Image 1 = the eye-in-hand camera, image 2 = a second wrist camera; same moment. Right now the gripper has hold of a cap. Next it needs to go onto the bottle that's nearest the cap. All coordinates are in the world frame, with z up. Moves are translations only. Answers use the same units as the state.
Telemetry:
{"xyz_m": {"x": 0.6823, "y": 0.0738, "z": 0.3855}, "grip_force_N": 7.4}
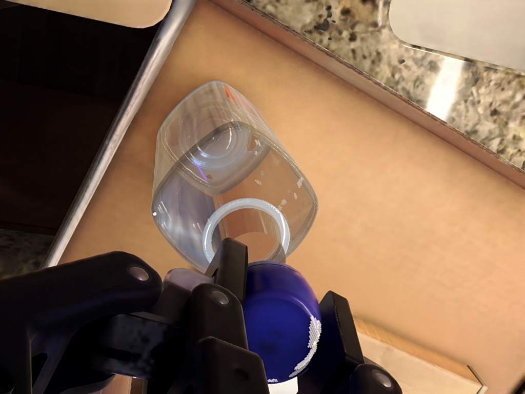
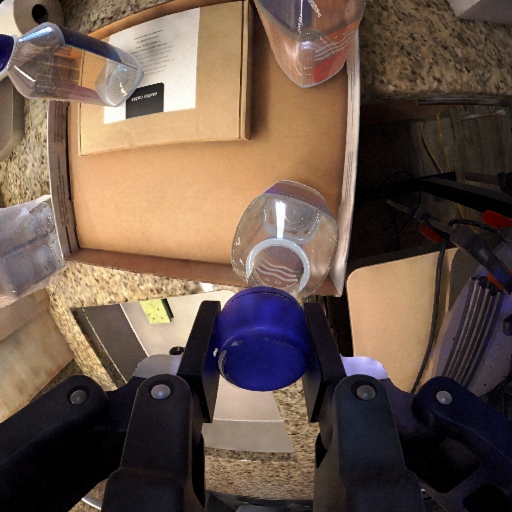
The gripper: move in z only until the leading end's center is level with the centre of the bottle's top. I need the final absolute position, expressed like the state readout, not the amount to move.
{"x": 0.6823, "y": 0.0738, "z": 0.3589}
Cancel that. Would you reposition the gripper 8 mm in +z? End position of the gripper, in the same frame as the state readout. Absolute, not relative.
{"x": 0.6823, "y": 0.0738, "z": 0.3935}
